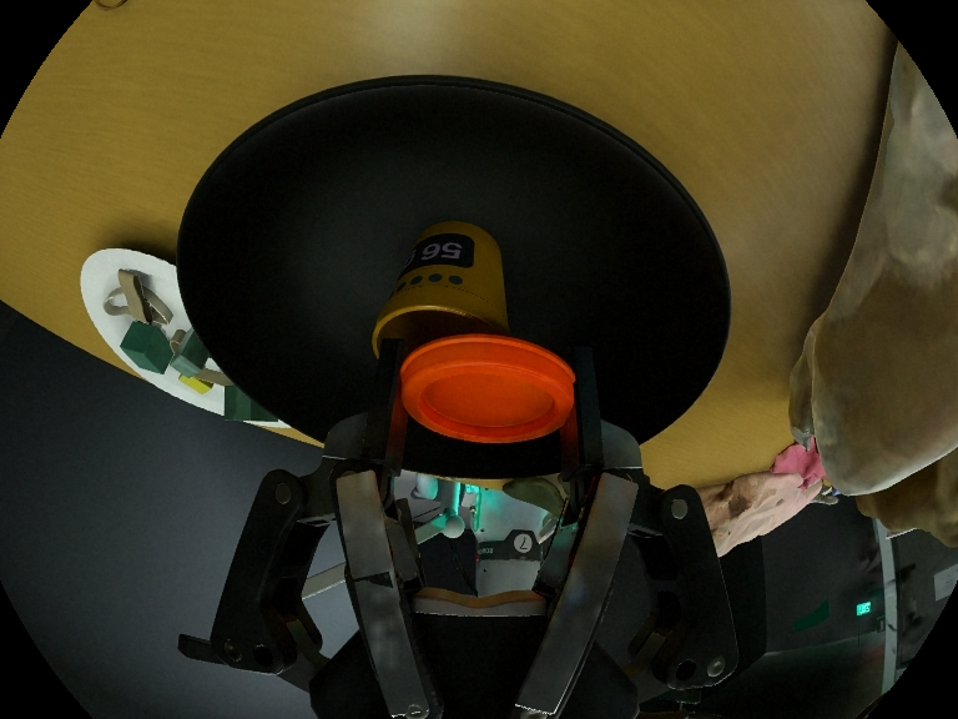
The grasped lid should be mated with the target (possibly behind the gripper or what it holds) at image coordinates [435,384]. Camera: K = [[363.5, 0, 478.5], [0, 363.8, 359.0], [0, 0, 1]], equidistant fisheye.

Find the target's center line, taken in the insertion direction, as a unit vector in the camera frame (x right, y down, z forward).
[0.08, -0.81, 0.58]

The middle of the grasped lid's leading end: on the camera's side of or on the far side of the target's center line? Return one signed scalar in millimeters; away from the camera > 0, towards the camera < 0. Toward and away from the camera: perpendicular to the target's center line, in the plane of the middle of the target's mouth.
-4.1

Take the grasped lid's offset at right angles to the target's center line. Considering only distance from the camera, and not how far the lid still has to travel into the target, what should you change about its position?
Move it farther from the camera

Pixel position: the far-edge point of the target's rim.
x=435, y=468

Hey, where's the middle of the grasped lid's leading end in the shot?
x=488, y=387

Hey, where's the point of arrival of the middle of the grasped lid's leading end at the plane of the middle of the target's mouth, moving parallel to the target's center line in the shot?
x=488, y=383

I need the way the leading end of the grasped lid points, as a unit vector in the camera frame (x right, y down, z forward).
[0.07, -0.81, 0.58]

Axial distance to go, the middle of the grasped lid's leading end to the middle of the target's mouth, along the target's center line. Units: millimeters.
1.2 mm
